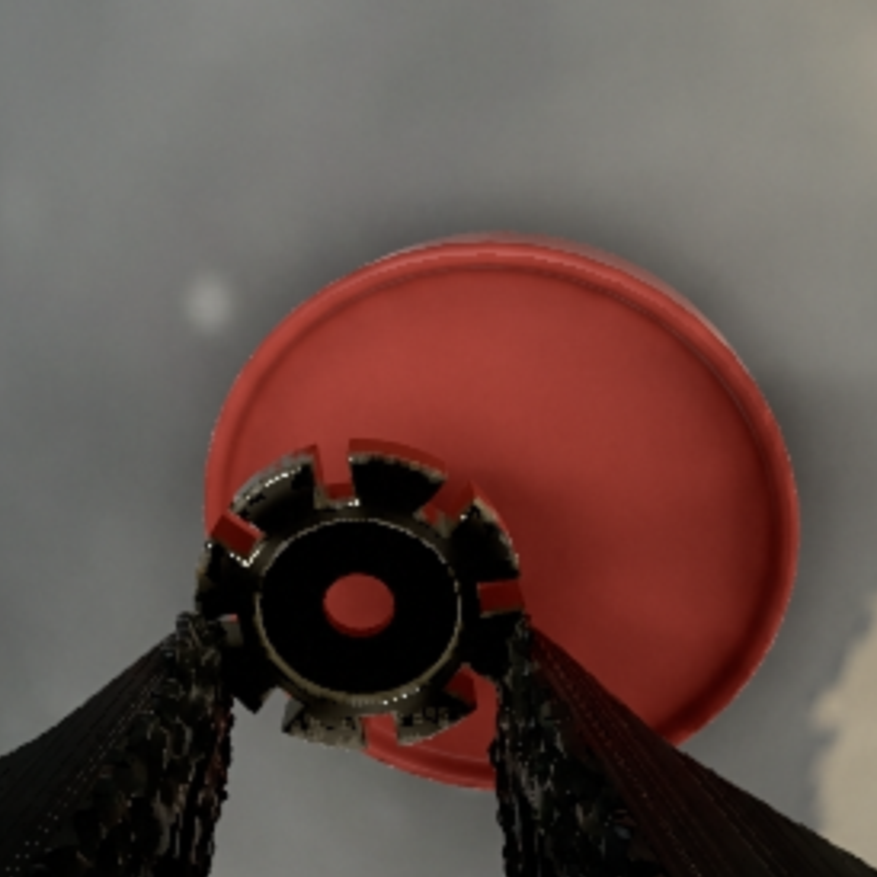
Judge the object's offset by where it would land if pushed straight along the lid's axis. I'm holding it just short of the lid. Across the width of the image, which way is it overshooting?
To the left.

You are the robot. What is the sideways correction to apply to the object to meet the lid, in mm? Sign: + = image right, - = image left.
+13.8 mm

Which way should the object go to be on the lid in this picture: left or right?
right

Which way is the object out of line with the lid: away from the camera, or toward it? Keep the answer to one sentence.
It is out of line toward the camera.

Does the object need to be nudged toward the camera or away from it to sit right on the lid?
Away from it

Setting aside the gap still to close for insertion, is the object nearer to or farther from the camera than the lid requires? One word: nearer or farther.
nearer

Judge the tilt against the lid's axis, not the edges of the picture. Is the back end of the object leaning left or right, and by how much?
Right, 12°

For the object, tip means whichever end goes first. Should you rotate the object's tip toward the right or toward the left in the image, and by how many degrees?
Toward the right, 12°

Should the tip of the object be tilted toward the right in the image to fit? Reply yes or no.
yes

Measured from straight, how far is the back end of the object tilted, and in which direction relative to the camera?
9°, toward the camera
